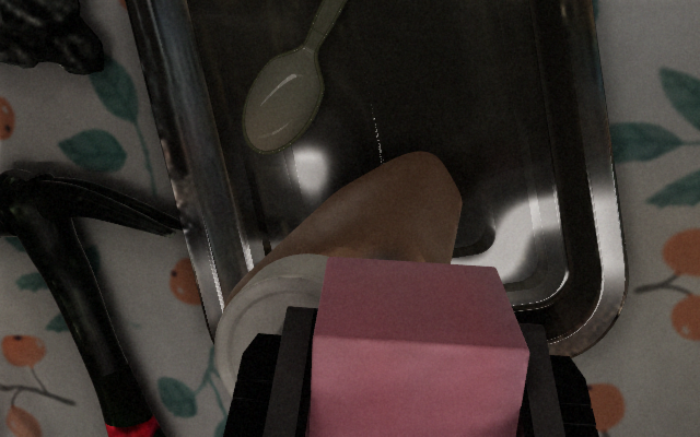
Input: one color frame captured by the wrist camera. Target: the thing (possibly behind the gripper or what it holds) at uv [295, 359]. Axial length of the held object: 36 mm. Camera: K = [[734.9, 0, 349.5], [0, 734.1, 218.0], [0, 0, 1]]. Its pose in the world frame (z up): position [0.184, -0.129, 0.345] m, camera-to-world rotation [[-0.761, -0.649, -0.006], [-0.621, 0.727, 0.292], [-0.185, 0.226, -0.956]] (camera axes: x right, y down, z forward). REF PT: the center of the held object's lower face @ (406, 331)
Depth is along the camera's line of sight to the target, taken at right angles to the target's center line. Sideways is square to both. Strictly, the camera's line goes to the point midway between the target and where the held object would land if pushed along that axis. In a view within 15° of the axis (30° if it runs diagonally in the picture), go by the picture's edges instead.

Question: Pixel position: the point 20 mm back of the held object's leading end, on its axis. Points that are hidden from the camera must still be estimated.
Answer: (410, 380)
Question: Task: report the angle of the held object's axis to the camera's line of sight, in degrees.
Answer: 27.3
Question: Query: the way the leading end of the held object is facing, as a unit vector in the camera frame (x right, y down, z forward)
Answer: [0.04, -0.32, 0.95]
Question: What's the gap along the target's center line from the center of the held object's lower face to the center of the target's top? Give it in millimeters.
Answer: 7 mm
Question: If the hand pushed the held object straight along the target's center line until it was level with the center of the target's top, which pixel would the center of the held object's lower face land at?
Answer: (409, 320)
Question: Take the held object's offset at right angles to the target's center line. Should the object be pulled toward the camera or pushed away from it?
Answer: pushed
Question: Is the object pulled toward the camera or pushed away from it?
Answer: pulled
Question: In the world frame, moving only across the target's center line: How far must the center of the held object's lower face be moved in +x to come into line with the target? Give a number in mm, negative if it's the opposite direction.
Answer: 13
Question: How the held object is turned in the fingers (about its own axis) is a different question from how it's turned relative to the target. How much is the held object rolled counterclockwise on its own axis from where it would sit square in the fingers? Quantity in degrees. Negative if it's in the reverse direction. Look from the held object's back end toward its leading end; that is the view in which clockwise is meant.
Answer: 0.6
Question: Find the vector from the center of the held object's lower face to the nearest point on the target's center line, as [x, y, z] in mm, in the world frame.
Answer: [13.3, 25.7, 0.0]
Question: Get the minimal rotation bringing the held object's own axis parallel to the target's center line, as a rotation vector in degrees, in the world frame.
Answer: [-1, 10, 0]
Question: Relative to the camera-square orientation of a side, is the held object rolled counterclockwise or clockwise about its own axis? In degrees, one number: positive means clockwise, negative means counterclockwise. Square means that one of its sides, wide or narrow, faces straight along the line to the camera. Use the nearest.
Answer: 8.0
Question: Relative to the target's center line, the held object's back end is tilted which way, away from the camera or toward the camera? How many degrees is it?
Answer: 1.3° away
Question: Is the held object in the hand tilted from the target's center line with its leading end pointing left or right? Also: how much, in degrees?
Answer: 9.9° left
